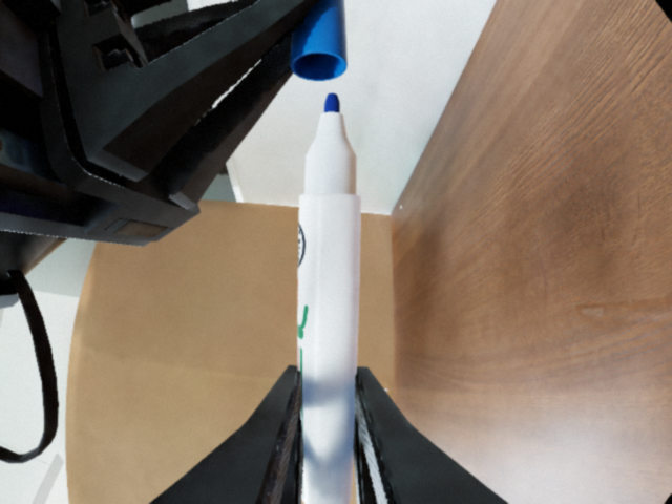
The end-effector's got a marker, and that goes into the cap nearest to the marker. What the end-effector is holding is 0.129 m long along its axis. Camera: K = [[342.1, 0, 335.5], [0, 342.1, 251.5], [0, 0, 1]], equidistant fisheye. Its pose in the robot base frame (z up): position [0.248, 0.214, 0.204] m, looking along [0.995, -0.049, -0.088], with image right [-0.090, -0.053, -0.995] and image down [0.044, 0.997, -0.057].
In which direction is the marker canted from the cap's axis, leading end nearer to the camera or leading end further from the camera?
nearer
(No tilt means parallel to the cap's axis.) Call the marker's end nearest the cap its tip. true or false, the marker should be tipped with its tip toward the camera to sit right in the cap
false
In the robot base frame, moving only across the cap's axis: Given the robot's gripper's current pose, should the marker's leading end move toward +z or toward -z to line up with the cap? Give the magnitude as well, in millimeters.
+z, 4 mm
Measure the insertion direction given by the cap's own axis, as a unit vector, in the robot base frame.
[0.00, -1.00, 0.06]
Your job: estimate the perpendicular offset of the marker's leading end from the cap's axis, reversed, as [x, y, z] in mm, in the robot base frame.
[0.0, 0.2, 3.6]
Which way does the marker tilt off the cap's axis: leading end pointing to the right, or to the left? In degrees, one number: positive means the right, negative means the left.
1
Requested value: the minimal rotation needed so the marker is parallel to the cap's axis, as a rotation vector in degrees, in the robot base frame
[-1, 0, 7]
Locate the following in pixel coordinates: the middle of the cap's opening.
(318, 66)
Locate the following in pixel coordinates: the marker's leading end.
(332, 92)
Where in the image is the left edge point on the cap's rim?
(293, 67)
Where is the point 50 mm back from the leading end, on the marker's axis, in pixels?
(328, 285)
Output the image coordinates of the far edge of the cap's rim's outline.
(319, 79)
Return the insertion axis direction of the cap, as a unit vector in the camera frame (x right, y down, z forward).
[-0.01, -1.00, 0.04]
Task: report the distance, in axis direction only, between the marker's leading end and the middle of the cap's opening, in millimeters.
8 mm
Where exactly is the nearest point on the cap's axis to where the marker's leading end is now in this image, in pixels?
(318, 92)
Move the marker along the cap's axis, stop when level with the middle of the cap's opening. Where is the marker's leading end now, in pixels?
(332, 67)
